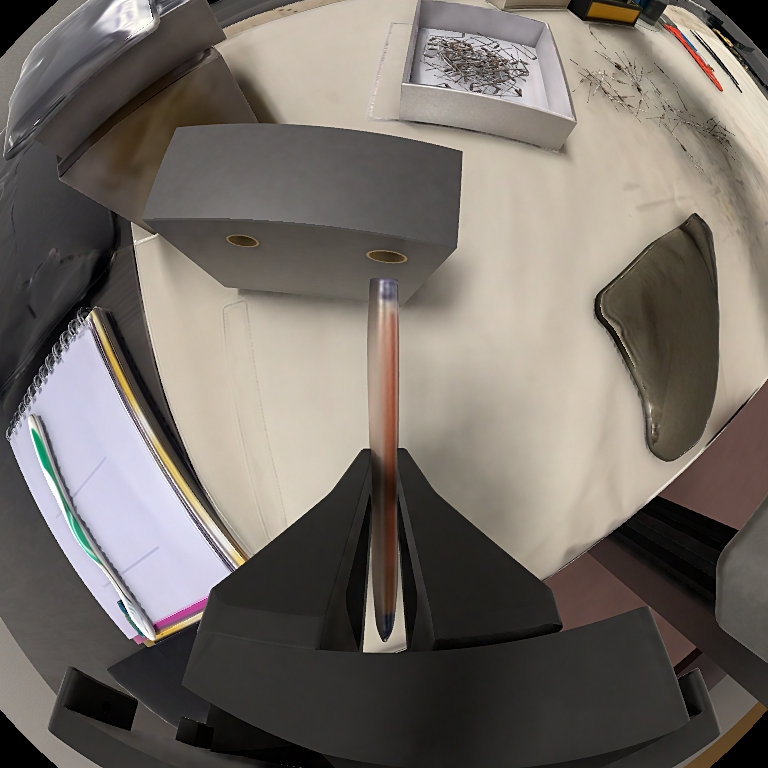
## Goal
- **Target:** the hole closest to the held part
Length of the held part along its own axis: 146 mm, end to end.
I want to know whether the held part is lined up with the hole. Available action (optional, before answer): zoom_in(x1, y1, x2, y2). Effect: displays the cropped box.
zoom_in(240, 180, 450, 390)
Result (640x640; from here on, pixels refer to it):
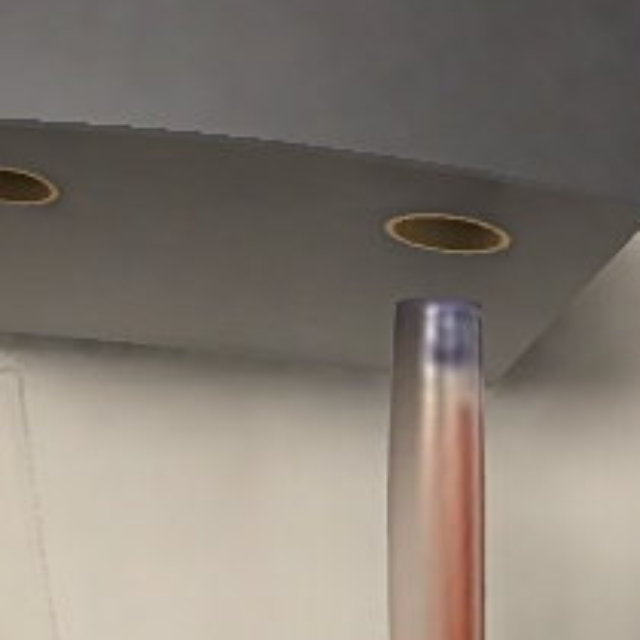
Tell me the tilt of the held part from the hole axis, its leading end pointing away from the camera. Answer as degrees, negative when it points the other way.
-5
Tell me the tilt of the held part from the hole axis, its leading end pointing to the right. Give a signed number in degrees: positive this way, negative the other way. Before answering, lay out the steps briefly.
Leading end at [437, 304]
30 mm back along its center line: [438, 586]
If it were straight, that would be at [402, 584]
The difference has a component of 36.6 px to the right
At about 9.59 px/mm, that's 36.6 / 9.59 = 3.8 mm
Its rear end leans asin(3.8 / 30) = 7° that way, so its leading end points to the left
=> -7
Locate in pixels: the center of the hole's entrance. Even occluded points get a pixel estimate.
[447, 234]
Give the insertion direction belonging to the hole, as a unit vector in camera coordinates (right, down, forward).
[0.12, -0.99, -0.01]
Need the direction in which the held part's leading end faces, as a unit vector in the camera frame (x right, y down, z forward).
[0.00, -1.00, -0.09]
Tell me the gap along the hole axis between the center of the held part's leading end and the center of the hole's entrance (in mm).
7.5 mm
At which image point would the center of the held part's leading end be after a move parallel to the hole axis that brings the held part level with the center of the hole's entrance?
[446, 239]
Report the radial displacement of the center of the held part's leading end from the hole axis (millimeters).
1.5 mm
